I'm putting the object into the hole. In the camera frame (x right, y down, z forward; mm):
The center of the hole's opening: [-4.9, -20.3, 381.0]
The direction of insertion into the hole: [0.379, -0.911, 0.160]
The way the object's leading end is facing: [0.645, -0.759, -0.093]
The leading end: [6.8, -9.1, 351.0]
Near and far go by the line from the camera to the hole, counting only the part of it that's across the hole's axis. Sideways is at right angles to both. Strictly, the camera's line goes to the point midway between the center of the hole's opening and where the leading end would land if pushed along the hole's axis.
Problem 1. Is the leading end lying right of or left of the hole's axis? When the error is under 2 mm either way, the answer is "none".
right
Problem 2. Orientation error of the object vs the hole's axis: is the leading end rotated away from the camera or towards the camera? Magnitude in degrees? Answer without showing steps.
15° towards
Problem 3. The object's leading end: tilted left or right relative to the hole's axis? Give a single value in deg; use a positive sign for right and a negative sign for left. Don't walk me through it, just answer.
+17
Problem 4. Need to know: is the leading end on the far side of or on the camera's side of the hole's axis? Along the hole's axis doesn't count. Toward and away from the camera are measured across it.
camera's side
